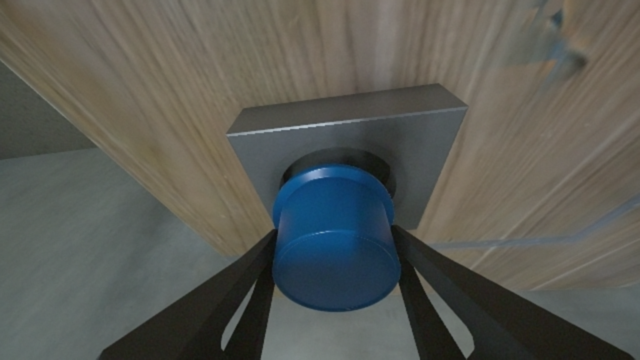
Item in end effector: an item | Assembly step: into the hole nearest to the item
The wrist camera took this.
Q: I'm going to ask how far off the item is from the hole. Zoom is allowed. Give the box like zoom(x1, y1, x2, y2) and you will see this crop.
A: zoom(200, 140, 420, 360)
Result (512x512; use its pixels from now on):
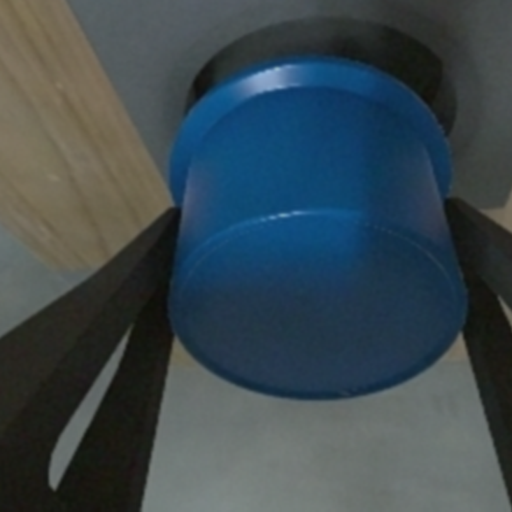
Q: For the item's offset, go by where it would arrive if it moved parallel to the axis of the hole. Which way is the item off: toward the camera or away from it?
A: Away from the camera, 7 mm.
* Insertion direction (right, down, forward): [0.01, -0.70, 0.71]
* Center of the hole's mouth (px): (318, 127)
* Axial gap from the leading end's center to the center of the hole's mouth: 14 mm
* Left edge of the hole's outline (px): (188, 135)
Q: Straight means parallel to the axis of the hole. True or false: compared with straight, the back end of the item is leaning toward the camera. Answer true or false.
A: true
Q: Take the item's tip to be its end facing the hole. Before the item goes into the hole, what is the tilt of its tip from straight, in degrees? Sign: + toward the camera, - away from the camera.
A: -16°
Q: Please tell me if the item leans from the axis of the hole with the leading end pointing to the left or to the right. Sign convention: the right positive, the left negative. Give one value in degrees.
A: -1
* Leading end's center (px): (308, 179)
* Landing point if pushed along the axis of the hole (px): (306, 143)
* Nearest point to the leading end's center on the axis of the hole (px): (321, 163)
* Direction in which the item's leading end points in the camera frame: [0.02, -0.48, 0.88]
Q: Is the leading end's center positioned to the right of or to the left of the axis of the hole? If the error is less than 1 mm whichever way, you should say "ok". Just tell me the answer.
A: Left
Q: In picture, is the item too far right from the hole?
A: No
